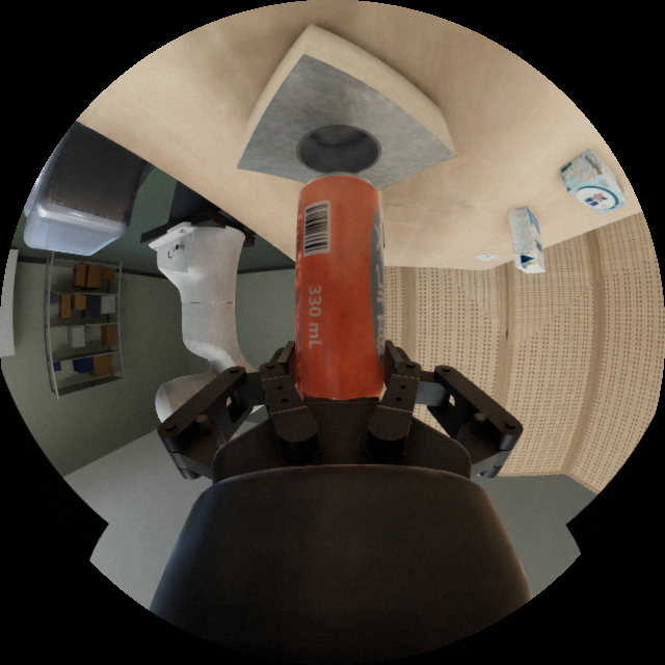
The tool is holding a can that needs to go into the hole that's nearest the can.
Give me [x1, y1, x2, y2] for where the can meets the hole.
[160, 120, 520, 480]
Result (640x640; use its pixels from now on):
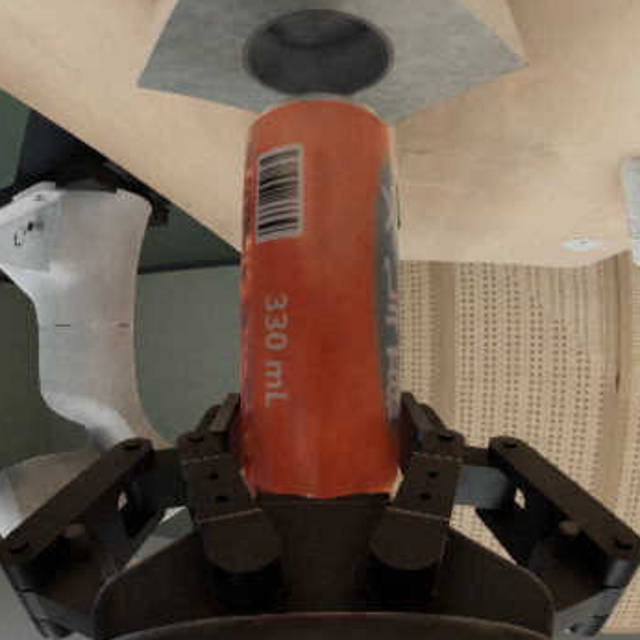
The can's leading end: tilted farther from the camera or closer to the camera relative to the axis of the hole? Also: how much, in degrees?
farther, 0.8°
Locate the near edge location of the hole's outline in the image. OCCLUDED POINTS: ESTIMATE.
(317, 13)
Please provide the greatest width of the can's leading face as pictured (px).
124 px
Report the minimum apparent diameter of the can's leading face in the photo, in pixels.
63 px
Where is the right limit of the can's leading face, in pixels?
(380, 127)
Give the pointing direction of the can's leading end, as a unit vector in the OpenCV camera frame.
[0.00, -1.00, -0.05]
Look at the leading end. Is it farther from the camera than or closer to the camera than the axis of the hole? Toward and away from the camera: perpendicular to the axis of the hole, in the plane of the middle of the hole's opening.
farther
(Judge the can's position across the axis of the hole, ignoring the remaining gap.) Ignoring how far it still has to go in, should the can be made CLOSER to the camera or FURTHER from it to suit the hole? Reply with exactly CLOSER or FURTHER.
CLOSER
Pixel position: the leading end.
(318, 126)
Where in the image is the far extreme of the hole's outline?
(319, 97)
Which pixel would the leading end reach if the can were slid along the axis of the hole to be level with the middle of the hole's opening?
(317, 65)
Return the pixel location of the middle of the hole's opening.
(318, 60)
